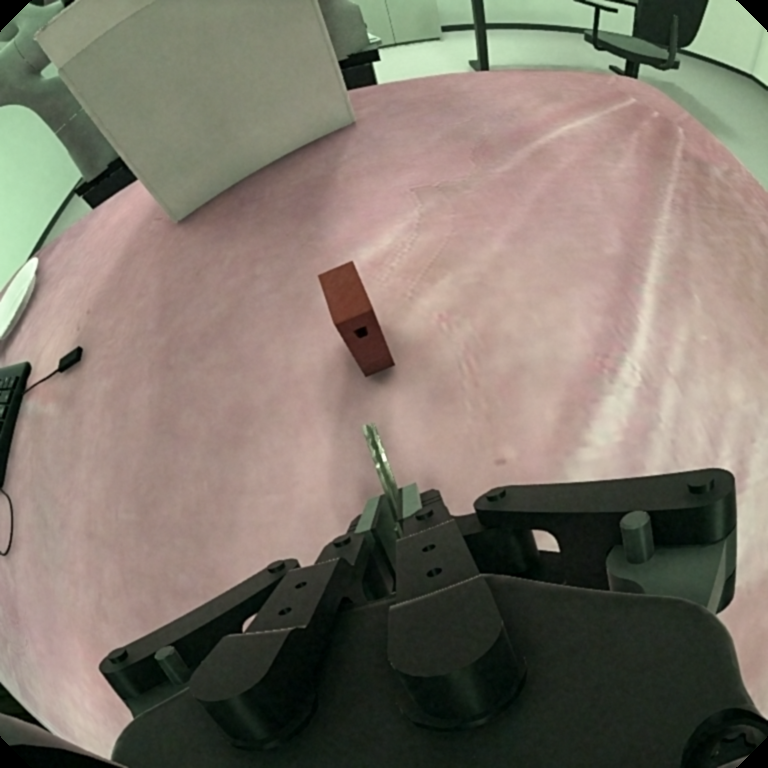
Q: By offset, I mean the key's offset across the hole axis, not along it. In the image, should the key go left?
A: No
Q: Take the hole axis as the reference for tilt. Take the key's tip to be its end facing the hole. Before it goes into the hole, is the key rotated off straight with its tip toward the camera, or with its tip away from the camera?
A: It's rotated with its tip toward the camera.
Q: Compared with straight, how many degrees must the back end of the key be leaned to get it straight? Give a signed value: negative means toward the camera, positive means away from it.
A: -5°
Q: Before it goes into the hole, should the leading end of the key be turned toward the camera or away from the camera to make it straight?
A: away
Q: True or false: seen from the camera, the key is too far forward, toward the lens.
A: False
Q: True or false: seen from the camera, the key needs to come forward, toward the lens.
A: True
